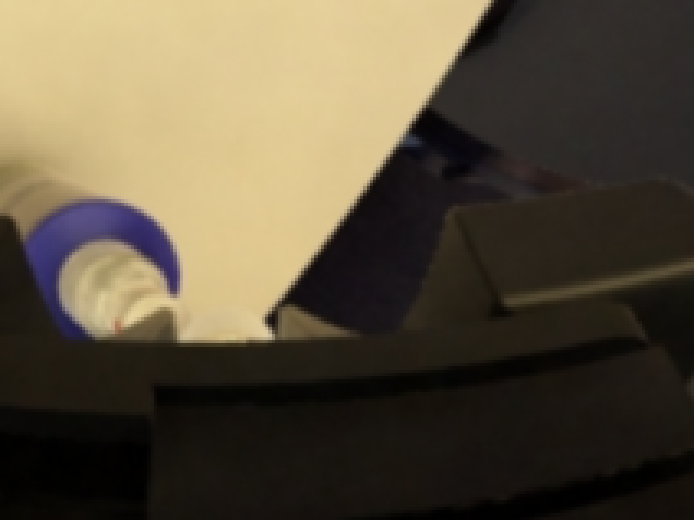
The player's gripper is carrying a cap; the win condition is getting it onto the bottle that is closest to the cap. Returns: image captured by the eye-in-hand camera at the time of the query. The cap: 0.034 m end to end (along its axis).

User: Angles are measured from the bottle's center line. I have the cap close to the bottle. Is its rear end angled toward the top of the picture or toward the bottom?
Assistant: Top
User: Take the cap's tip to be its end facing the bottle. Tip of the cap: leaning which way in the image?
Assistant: Right
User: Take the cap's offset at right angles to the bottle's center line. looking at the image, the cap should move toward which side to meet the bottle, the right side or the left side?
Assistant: the left side
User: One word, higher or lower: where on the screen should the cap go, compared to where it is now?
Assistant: higher
